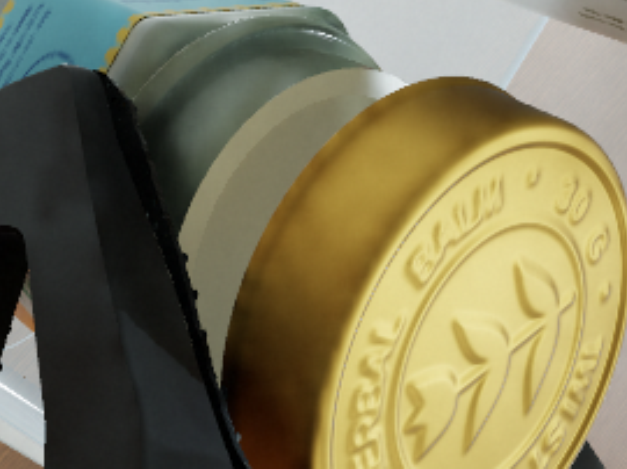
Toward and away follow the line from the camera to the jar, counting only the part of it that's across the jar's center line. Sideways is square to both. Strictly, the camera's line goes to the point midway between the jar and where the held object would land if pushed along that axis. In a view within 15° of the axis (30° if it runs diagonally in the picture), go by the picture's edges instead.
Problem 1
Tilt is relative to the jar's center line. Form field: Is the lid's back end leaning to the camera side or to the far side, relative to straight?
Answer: The back end leans 3° to the far side.
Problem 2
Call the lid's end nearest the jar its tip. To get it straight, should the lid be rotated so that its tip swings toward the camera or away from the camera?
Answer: Away from the camera
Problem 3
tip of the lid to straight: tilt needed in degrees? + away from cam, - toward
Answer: +3°
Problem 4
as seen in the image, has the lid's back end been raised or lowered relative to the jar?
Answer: it's been lowered.
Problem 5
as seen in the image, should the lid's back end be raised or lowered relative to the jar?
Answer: it should be raised.
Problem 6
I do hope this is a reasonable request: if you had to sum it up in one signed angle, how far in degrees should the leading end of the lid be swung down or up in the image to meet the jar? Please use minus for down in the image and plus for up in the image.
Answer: -2°
